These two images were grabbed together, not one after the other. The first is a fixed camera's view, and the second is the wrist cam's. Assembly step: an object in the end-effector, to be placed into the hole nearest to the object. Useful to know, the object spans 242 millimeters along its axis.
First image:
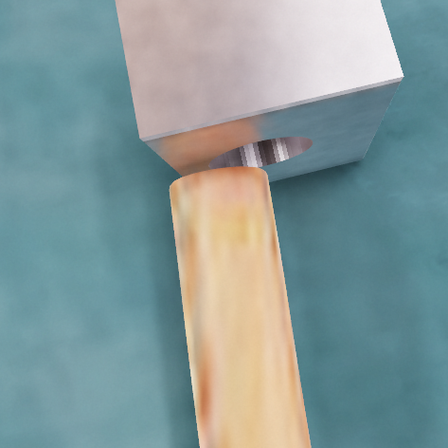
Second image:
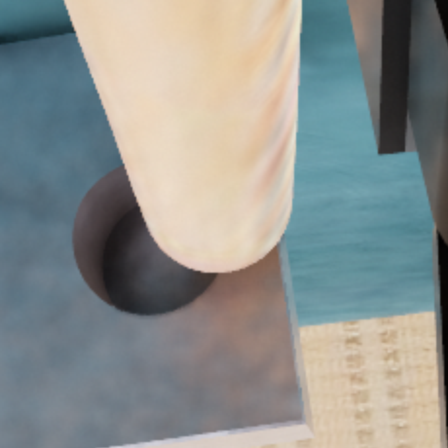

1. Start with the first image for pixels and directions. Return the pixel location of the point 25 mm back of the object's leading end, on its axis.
(231, 272)
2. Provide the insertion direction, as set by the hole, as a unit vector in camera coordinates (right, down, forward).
[-0.24, -0.94, 0.24]
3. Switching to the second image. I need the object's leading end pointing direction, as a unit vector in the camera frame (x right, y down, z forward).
[0.04, 0.41, 0.91]
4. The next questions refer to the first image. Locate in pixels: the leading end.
(218, 177)
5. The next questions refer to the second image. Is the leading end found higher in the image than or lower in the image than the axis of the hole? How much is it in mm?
5.3 mm higher
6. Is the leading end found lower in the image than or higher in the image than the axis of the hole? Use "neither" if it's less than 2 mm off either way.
Higher
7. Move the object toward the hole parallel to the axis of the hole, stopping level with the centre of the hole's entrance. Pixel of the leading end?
(218, 202)
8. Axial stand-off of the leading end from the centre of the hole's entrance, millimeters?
2.2 mm
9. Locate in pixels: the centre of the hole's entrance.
(150, 233)
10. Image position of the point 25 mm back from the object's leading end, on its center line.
(210, 159)
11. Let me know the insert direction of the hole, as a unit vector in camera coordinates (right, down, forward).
[0.10, 0.39, 0.92]
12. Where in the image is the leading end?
(217, 199)
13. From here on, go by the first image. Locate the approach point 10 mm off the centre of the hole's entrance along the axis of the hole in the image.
(270, 191)
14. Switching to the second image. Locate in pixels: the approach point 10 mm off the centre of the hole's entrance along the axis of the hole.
(141, 221)
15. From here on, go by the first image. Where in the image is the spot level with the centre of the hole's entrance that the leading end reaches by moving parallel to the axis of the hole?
(216, 169)
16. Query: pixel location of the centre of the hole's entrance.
(261, 155)
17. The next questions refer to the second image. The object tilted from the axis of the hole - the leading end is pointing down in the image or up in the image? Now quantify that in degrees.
1.5 degrees down
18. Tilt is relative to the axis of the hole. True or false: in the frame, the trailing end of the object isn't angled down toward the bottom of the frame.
True
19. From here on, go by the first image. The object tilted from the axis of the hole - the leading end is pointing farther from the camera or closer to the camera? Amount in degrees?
1.3 degrees closer
